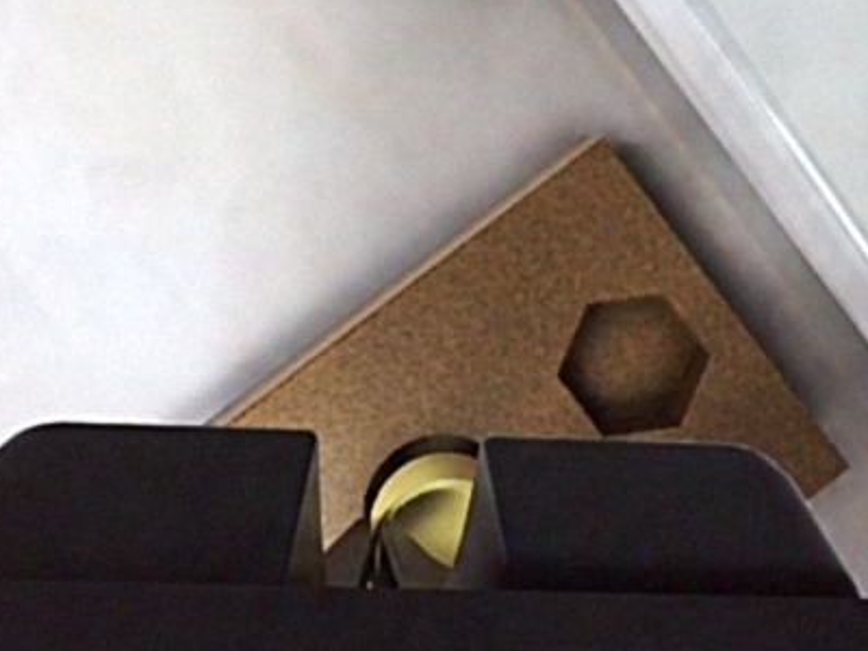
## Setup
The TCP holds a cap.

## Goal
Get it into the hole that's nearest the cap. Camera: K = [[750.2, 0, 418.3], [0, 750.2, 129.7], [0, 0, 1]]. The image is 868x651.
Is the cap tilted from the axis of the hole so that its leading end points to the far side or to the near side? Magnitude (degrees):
2° to the far side

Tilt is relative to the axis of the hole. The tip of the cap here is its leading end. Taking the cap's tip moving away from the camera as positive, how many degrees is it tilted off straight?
2°

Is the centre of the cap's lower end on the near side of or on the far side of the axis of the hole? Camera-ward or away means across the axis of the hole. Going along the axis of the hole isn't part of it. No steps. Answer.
far side

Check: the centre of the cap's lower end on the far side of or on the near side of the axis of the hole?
far side
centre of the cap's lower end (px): x=444, y=525
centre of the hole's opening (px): x=442, y=512
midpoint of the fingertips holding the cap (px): x=373, y=538
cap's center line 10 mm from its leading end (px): x=448, y=552
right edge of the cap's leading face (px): x=519, y=515
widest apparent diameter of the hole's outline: 158 px
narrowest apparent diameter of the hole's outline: 153 px
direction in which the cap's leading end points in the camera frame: [-0.03, 0.01, 1.00]
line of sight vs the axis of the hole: 29°
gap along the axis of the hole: 1.3 mm
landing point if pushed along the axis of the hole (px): x=444, y=522
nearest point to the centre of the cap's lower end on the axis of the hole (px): x=442, y=515
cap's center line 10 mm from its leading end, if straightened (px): x=448, y=554
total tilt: 2°
